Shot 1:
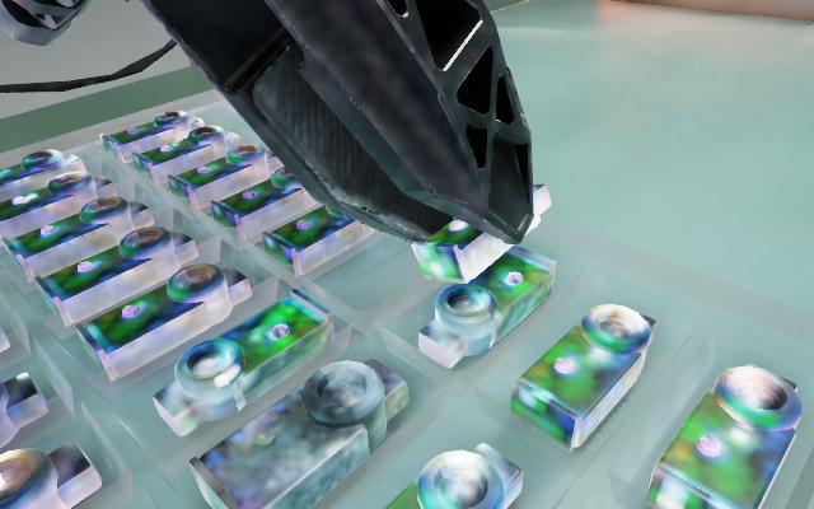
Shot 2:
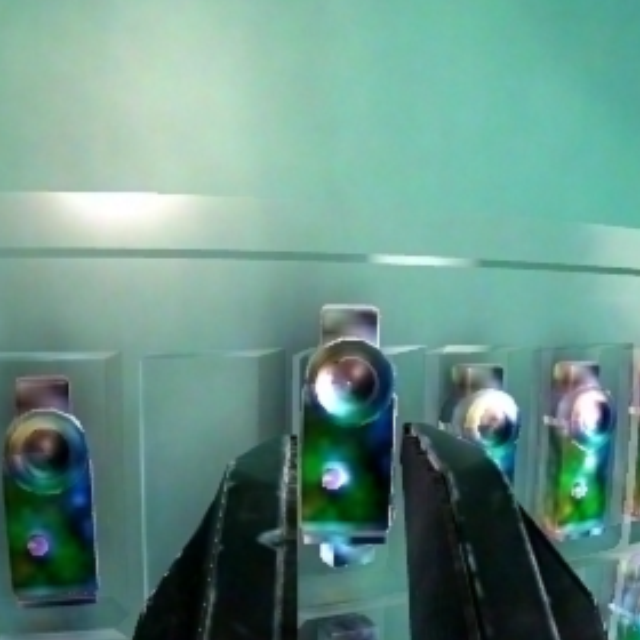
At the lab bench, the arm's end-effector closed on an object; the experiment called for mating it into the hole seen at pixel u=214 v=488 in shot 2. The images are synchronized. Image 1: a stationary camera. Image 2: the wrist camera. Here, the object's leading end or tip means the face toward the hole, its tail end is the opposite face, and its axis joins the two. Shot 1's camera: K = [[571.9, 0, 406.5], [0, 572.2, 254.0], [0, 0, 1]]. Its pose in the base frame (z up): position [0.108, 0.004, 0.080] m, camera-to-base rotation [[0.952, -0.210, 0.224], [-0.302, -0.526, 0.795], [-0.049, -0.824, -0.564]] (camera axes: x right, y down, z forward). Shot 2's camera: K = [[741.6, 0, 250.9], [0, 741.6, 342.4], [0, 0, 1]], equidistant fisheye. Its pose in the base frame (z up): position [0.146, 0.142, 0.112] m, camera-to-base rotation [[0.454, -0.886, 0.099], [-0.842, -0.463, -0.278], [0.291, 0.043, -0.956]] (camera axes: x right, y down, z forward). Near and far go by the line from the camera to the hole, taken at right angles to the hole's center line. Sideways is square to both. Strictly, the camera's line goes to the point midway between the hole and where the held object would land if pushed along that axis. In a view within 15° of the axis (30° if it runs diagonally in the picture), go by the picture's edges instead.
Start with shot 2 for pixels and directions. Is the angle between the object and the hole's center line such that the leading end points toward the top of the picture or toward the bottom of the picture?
Up
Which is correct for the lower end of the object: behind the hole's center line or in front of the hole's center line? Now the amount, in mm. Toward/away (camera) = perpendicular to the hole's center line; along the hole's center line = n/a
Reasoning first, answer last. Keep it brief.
Shot 2: leading end at [345, 418], hole at [214, 488]
Shot 1: leading end at [495, 241], hole at [399, 248]
Let g be the gap along the axis, d the offset away from shot 2's camera, and s the offset downward in shot 2
s ≈ -18.4 mm
In shot 2 it looks 6.9 mm out along the axis: 0.34 g + 0.91 d + 0.24 s = 6.9
In shot 1 it looks 0.2 mm out along the axis: 0.83 g - 0.54 d - 0.12 s = 0.2
Solving: g = 4.6 mm, d = 10.7 mm
Answer: 10.7 mm behind
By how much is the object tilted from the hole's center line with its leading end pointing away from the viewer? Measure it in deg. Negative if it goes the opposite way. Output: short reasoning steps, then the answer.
Leading end at [345, 418]
10 mm back along its center line: [350, 434]
If it were straight, that would be at [376, 428]
The difference has a component of 17.8 px toward the viewer
At about 6.68 px/mm, that's 17.8 / 6.68 = 2.7 mm
Its tail end leans asin(2.7 / 10) = 16° that way, so its leading end points away from the viewer
Answer: +16
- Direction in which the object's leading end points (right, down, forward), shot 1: [0.35, 0.87, 0.36]
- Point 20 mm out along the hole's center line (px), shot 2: [255, 526]
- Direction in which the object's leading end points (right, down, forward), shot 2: [0.07, -0.12, 0.99]
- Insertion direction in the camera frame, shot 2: [-0.29, -0.04, 0.96]
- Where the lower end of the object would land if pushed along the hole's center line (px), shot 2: [333, 413]
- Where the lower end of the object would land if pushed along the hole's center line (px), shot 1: [494, 259]
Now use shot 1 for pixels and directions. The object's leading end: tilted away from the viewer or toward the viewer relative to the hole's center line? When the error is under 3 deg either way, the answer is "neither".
Toward
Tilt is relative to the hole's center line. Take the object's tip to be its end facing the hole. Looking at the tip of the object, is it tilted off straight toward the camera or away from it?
Toward
